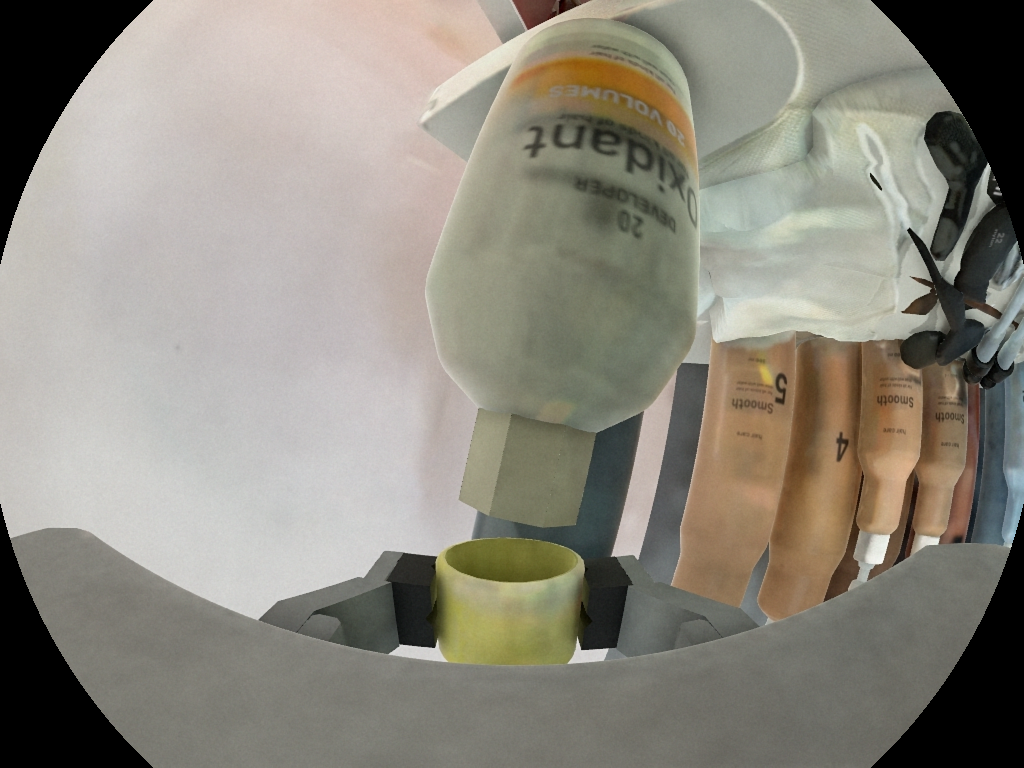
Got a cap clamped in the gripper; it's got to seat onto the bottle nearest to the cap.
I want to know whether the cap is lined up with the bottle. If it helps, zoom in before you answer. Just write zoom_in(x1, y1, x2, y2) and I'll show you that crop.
zoom_in(390, 490, 610, 710)
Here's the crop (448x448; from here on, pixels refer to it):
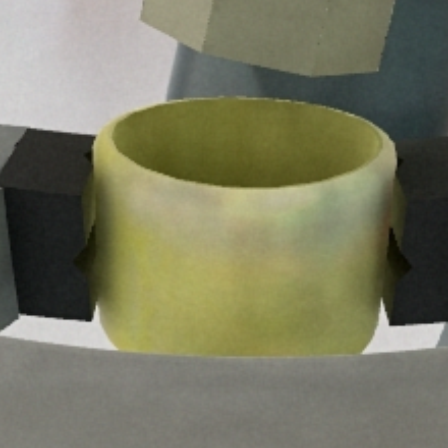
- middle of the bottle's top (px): [260, 38]
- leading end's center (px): [245, 135]
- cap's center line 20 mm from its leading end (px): [240, 284]
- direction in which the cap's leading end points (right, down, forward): [0.03, -0.99, 0.13]
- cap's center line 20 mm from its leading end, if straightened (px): [209, 280]
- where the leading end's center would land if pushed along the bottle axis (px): [266, 46]
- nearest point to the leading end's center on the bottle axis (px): [240, 124]
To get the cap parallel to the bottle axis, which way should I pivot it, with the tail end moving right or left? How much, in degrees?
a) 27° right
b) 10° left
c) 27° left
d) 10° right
b
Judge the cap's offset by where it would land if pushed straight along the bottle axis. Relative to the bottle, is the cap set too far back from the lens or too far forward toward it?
Too far forward toward the lens, 3.6 mm.
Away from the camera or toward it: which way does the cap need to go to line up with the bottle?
away
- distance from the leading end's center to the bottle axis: 3.7 mm
